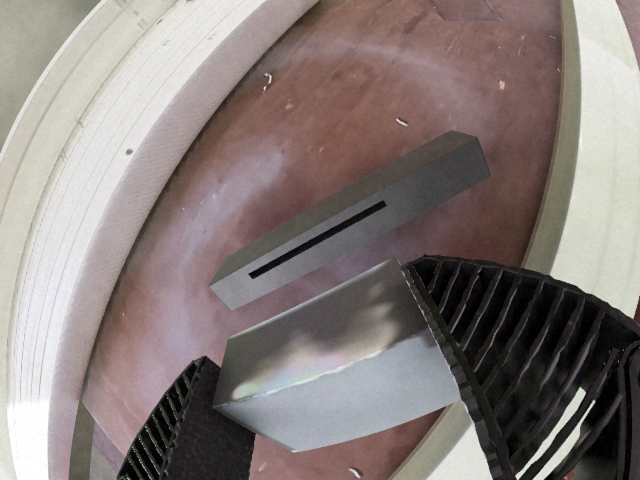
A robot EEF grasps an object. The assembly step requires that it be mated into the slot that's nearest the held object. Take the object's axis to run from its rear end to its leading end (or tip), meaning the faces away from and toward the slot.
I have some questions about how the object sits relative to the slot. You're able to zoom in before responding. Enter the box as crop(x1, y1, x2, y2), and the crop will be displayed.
crop(170, 160, 430, 420)
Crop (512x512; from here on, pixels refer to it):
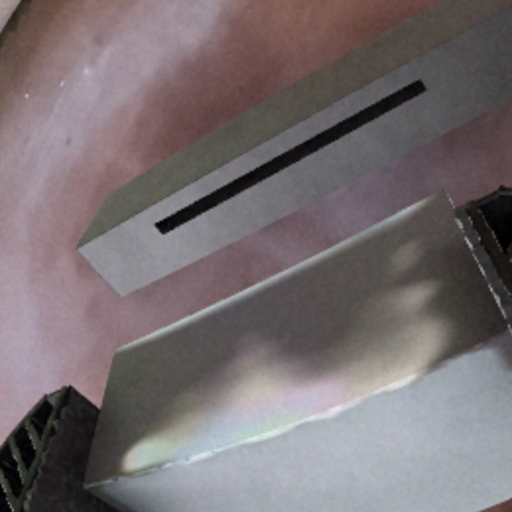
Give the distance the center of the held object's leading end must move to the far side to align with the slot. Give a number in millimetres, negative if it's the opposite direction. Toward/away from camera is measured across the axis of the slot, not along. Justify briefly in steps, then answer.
Leading end at (263, 285), slot at (280, 163)
Gap along the axis ≈ 27.6 mm
Pushed straight in, it lands at (276, 188)
Its miss has a component of 25.1 px to the far side
Scale that way ≈ 4.82 px/mm
Offset = 25.1 / 4.82 = 5.2 mm
Final answer: -5.2
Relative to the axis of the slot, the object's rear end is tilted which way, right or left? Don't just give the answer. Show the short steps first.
Leading end at (263, 285)
20 mm back along its center line: (259, 397)
If it were straight, that would be at (249, 396)
The difference has a component of 9.9 px right
At about 8.79 px/mm, that's 9.9 / 8.79 = 1.1 mm
Its rear end leans asin(1.1 / 20) = 3° that way, so its leading end points left
Final answer: right
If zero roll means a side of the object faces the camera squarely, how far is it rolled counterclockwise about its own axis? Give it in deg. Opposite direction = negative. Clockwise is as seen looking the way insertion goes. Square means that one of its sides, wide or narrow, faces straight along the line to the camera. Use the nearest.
+36
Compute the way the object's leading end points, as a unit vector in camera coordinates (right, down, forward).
[-0.02, -0.46, 0.89]
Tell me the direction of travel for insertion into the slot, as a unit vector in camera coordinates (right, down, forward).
[0.04, -0.45, 0.89]
